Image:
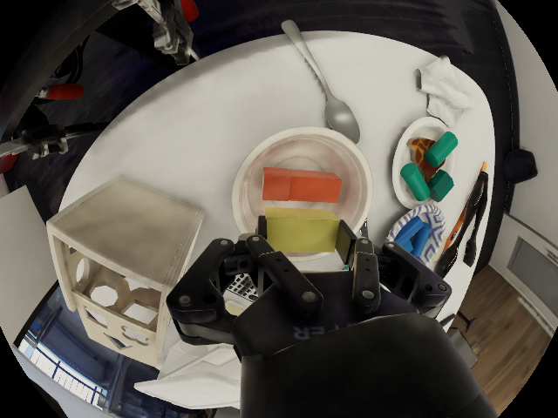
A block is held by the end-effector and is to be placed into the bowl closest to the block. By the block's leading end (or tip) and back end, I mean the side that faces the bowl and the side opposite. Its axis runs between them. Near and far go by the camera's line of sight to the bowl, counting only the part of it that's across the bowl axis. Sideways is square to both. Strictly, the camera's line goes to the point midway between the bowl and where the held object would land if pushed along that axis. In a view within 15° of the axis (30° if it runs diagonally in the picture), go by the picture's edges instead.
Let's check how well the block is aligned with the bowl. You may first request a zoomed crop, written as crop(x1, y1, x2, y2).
crop(130, 40, 430, 340)
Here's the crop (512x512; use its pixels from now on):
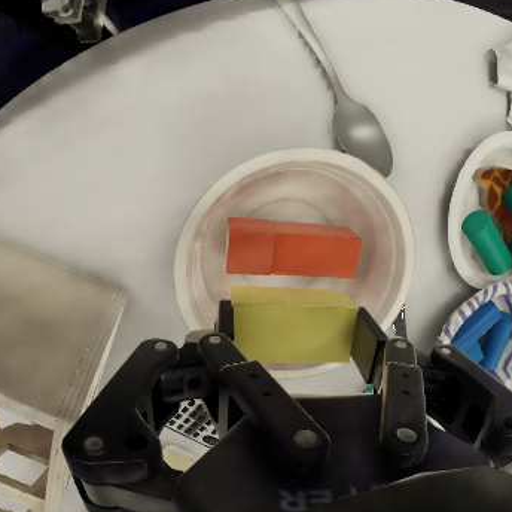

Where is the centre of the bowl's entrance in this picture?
(303, 277)

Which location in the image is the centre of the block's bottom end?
(284, 313)

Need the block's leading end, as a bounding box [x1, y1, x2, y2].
[228, 284, 341, 339]

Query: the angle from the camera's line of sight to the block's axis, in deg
22°

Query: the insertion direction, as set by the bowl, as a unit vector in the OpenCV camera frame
[-0.12, -0.41, 0.90]

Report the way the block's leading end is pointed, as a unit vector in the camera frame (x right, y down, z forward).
[-0.07, -0.27, 0.96]

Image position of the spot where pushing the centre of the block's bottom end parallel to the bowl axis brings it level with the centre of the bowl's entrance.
(276, 292)

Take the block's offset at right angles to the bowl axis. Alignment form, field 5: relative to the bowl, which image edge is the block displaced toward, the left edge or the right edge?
Left edge

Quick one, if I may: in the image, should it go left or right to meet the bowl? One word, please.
right

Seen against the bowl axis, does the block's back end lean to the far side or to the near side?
Near side

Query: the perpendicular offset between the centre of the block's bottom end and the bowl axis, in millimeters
18.9 mm
